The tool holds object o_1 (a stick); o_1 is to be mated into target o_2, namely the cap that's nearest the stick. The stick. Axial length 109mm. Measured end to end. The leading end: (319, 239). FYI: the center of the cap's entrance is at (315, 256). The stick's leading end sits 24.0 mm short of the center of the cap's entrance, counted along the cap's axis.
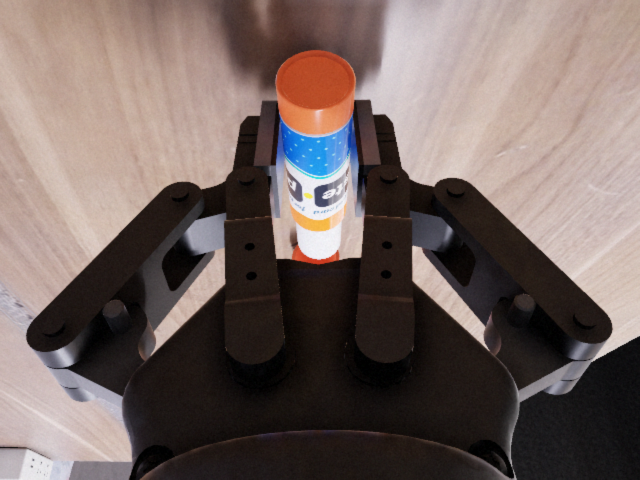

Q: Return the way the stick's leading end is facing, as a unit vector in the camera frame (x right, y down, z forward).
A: [0.01, 0.44, 0.90]

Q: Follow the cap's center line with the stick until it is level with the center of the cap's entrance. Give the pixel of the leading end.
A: (322, 263)

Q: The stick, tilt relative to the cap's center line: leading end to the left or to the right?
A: left

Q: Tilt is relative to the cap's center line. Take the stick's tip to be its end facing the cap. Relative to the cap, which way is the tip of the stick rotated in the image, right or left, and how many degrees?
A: Left, 3 degrees

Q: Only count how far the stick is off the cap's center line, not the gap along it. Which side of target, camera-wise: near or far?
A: Near.

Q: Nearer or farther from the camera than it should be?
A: nearer

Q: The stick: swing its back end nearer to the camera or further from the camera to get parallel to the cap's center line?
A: further

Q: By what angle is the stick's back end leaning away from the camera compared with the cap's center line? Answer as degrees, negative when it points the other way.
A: -4

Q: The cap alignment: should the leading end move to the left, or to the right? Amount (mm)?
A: left, 3.0 mm
